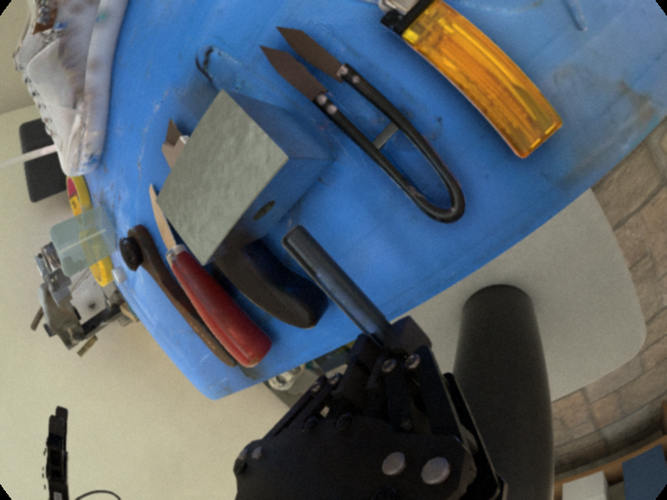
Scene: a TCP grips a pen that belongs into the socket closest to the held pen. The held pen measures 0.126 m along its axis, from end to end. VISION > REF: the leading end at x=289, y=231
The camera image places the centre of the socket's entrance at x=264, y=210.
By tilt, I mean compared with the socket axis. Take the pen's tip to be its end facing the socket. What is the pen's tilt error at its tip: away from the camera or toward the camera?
The tip is off by 7° toward the camera.

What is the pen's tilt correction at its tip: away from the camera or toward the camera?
The tip needs 7° away from the camera.

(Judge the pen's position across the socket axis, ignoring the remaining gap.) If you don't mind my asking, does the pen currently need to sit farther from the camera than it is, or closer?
farther
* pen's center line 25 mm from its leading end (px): x=334, y=280
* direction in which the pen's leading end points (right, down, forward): [-0.66, -0.74, -0.14]
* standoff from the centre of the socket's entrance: 14.1 mm
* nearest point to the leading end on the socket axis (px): x=287, y=236
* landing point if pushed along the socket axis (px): x=264, y=203
